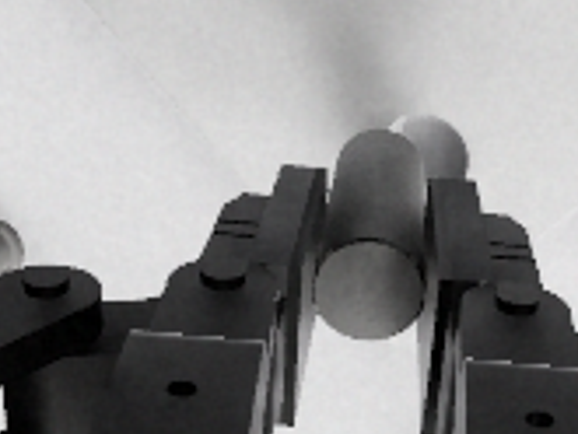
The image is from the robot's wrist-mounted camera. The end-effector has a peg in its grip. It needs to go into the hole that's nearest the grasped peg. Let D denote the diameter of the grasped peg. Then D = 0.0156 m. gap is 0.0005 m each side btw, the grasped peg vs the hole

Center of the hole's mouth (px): [423, 158]
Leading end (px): [379, 170]
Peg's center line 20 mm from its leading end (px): [375, 212]
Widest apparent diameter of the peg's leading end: 88 px
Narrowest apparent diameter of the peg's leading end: 83 px
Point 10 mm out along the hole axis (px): [408, 174]
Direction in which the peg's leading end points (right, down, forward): [0.05, -0.29, 0.96]
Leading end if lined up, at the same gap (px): [406, 175]
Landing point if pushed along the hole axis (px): [398, 153]
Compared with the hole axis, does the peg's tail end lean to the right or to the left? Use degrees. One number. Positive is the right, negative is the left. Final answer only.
16
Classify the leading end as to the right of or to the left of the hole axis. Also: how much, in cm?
Left, 0.50 cm
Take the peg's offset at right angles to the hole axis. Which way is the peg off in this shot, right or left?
It's off to the left.
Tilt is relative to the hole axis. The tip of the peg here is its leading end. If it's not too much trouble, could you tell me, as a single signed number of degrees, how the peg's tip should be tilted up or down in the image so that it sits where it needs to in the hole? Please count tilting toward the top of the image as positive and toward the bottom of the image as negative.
-2°
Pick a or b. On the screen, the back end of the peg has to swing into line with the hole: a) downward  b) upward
b
